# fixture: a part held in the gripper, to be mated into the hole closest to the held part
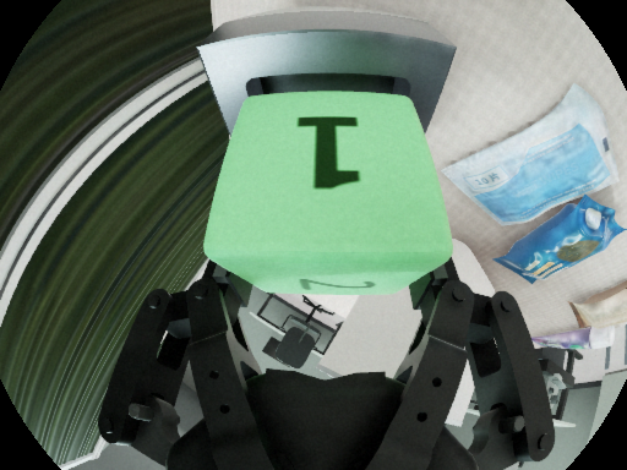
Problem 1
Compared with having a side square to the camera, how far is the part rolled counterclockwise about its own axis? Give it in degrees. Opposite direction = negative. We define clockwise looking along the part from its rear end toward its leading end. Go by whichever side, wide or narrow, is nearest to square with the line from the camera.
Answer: -0.8
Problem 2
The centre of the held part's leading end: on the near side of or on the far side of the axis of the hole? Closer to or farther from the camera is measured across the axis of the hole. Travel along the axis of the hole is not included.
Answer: Far side
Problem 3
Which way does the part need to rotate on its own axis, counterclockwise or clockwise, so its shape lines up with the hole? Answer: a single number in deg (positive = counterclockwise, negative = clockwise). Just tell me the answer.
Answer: -0.7
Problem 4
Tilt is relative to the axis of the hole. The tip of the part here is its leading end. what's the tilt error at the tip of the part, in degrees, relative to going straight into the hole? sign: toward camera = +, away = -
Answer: +2.4°
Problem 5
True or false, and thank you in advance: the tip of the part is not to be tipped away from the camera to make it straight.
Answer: False
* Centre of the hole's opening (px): (330, 134)
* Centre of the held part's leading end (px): (330, 145)
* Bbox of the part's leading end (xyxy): [245, 95, 414, 183]
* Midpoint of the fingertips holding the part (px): (330, 225)
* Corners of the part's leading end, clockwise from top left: (245, 95), (414, 95), (385, 183), (274, 183)
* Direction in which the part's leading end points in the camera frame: [0.03, -0.93, 0.37]
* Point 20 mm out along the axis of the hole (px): (331, 162)
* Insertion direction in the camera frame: [0.01, -0.91, 0.41]
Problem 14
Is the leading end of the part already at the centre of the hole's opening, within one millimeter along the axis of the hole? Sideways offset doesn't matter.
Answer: No
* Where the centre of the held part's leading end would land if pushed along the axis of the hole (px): (329, 138)
